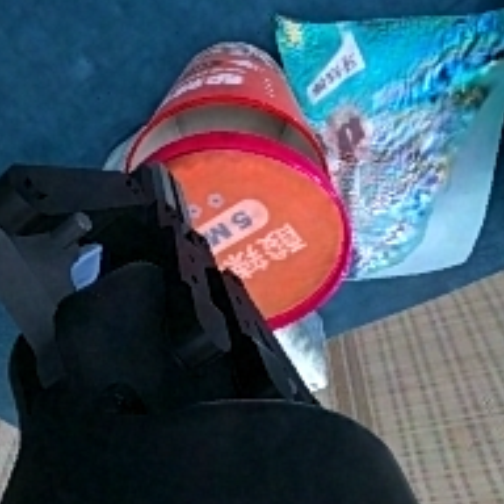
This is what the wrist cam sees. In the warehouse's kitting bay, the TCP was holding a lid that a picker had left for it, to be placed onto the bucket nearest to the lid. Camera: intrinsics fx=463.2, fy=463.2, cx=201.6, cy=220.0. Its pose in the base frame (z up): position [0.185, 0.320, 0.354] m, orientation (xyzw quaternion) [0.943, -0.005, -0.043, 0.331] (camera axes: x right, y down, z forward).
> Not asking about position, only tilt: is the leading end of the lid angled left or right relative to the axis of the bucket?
Left

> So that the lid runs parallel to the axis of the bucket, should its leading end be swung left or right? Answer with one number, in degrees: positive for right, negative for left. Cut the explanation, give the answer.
7

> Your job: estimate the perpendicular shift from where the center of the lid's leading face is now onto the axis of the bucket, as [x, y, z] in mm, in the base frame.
[-2.5, 8.1, 0.0]

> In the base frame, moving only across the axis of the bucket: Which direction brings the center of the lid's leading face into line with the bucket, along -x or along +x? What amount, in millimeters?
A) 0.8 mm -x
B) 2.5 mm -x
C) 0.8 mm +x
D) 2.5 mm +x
B

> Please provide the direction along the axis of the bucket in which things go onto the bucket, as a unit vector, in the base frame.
[0.00, 0.00, -1.00]

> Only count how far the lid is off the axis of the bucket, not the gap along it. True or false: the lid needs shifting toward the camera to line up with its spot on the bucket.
True

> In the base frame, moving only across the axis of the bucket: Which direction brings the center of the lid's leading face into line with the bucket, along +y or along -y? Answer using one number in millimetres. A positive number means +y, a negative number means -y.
8.1

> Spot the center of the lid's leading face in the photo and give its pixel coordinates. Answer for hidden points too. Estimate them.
x=227, y=237

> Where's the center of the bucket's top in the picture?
x=224, y=197

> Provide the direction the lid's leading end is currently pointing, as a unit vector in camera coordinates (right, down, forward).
[-0.05, -0.62, 0.78]

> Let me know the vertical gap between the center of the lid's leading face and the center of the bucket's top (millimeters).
23.1

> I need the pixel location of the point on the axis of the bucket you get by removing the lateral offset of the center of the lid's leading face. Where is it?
x=222, y=224

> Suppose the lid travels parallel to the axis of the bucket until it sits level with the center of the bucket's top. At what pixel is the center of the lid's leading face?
x=229, y=209
